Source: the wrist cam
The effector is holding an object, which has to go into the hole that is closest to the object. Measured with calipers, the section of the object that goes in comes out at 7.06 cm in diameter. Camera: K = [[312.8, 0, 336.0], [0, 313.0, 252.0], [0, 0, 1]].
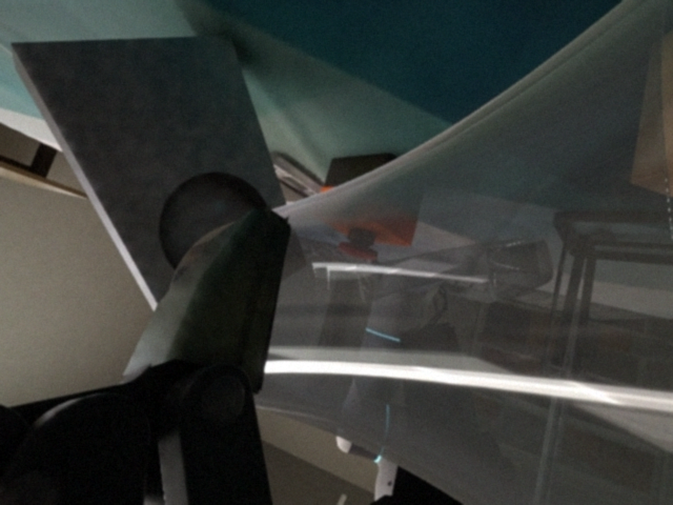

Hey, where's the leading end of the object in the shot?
(256, 305)
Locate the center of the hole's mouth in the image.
(222, 231)
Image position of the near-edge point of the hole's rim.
(161, 212)
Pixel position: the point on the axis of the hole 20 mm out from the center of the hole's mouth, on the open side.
(237, 232)
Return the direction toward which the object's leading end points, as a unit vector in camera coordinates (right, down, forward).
[-0.72, 0.12, 0.69]
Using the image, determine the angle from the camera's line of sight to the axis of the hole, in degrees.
23°
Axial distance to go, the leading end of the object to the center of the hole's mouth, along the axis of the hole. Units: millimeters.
75.2 mm
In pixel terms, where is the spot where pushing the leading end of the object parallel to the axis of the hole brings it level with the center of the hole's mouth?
(193, 278)
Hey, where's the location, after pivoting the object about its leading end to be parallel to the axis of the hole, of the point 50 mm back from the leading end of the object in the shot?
(337, 340)
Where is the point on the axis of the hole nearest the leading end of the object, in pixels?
(292, 237)
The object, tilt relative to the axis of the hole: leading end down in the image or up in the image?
Down
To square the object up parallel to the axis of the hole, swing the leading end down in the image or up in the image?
Up
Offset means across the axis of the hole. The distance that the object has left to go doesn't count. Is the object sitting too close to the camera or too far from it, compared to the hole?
Too close
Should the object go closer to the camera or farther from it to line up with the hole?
Farther
